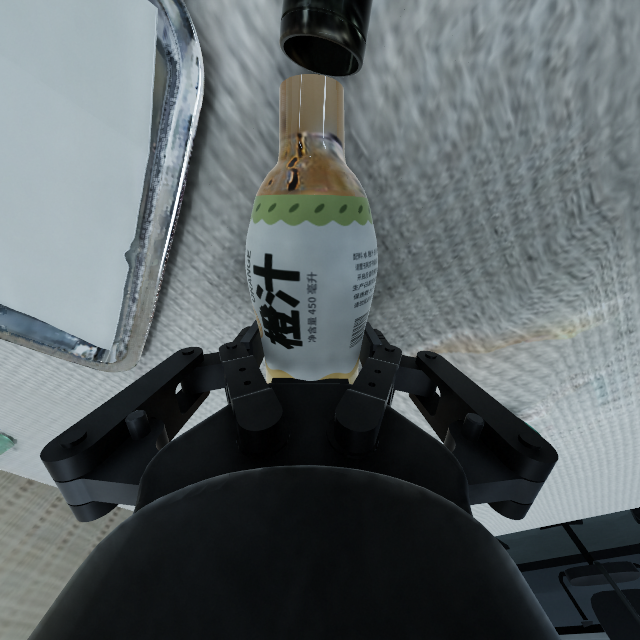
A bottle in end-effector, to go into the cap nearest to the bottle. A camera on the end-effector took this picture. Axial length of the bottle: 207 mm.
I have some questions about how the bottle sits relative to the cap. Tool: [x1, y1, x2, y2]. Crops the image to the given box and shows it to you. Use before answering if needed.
[90, 0, 430, 340]
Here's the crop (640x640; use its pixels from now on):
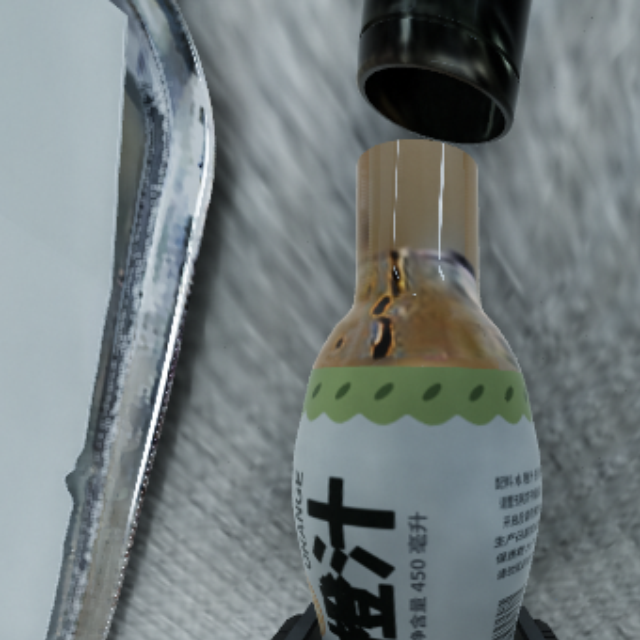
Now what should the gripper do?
Tilt the bottle's tail end 9 deg to the left and 6 deg further from the camera, pivoting on its leading end. Shift the bottle 0.23 cm to the right and 0.27 cm nearer to the camera. Then push it straight in.
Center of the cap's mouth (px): (435, 109)
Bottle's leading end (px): (417, 172)
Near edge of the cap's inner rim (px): (441, 72)
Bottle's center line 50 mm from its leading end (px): (418, 423)
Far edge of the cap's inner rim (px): (432, 137)
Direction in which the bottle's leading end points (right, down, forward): [0.01, -0.90, -0.44]
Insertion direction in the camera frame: [0.17, -0.83, -0.53]
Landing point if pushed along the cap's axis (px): (424, 112)
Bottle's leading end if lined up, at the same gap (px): (428, 170)
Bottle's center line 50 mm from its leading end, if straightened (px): (390, 418)
